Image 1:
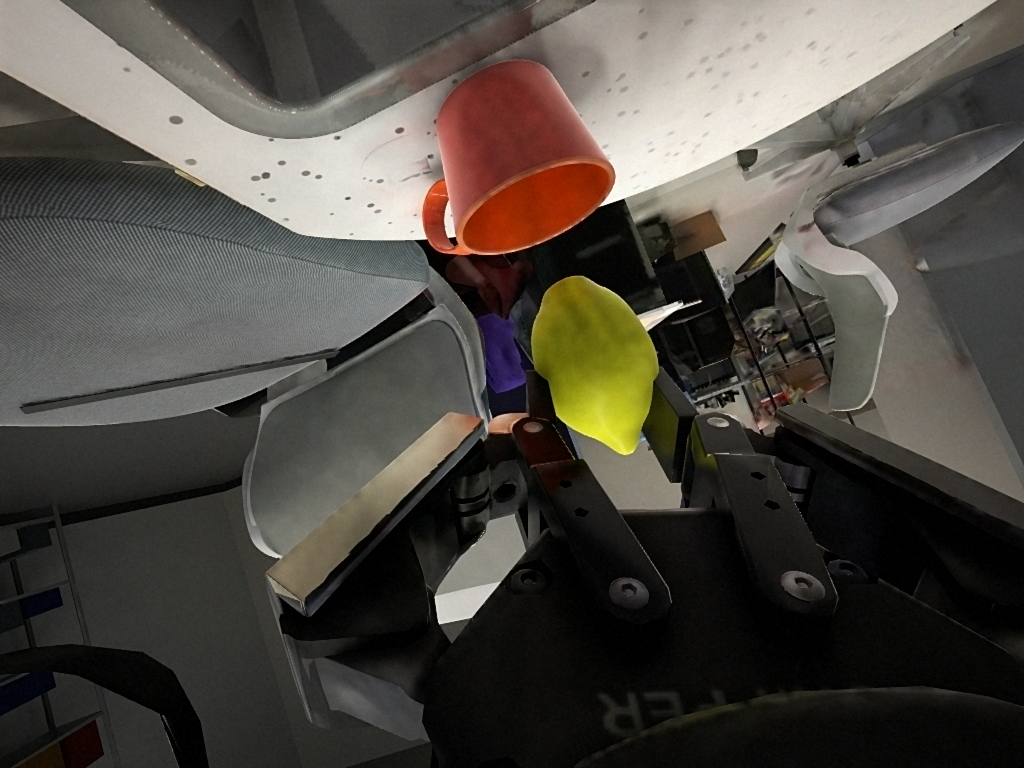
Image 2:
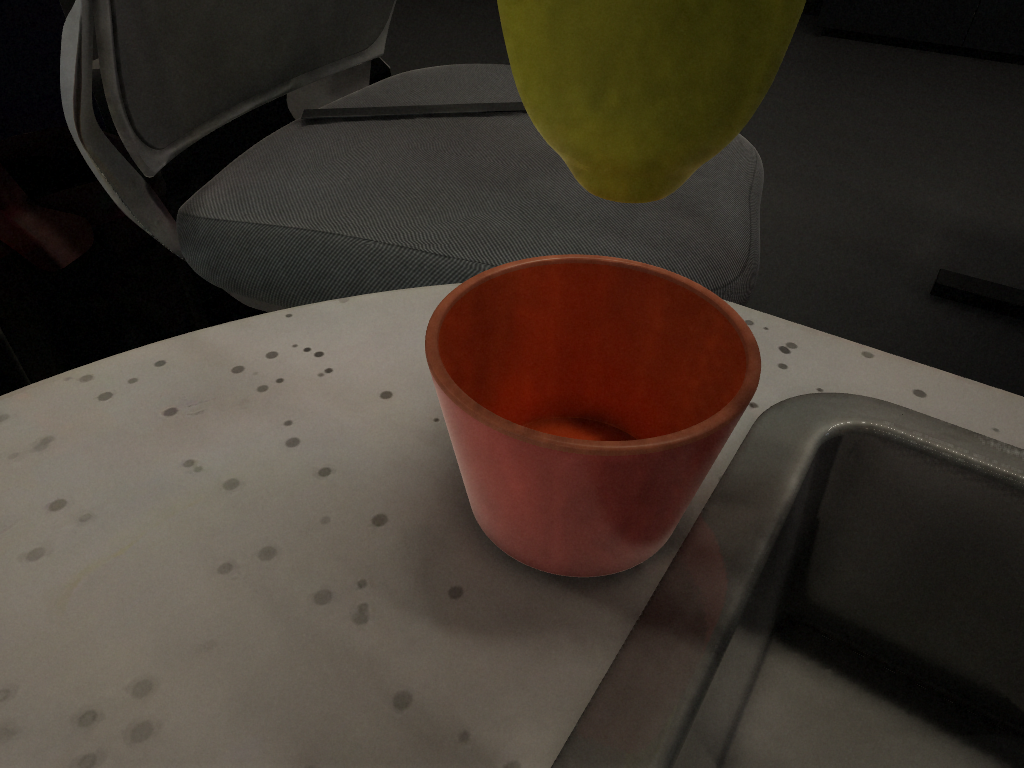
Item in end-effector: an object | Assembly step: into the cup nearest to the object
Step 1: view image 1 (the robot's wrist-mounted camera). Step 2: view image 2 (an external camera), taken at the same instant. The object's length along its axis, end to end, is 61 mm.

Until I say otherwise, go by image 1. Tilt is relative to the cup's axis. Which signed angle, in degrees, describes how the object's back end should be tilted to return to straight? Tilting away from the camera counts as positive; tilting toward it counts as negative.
-4°

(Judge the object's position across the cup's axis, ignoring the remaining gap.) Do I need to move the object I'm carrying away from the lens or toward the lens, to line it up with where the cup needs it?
I need to move it away from the lens.
